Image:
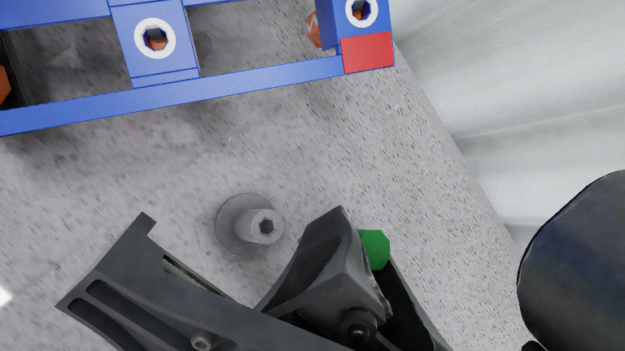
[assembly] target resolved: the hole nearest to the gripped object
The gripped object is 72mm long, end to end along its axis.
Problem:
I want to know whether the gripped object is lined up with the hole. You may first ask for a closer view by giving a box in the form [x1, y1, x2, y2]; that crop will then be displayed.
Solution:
[210, 190, 310, 290]
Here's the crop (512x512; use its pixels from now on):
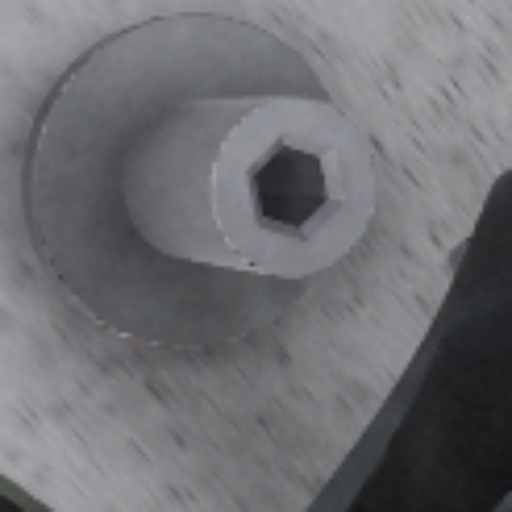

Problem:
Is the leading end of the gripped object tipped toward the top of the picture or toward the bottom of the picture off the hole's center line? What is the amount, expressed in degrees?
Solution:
Can't tell exactly from this view: somewhere between 14.0° up and 29.0° down. I'd look again from closer, or from another side.

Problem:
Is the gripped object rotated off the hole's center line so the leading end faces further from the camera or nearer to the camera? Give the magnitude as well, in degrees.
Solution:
Can't tell exactly from this view: probably between 25.0° nearer and 18.0° further. I'd look again from closer, or from another side.

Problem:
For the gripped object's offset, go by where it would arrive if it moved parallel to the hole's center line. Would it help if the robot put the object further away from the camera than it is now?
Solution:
No

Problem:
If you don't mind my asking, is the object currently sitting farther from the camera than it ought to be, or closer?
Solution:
farther
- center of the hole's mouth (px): (296, 187)
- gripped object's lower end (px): (458, 259)
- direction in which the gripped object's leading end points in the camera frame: [-0.45, 0.11, 0.89]
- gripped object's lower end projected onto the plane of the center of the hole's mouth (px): (360, 246)
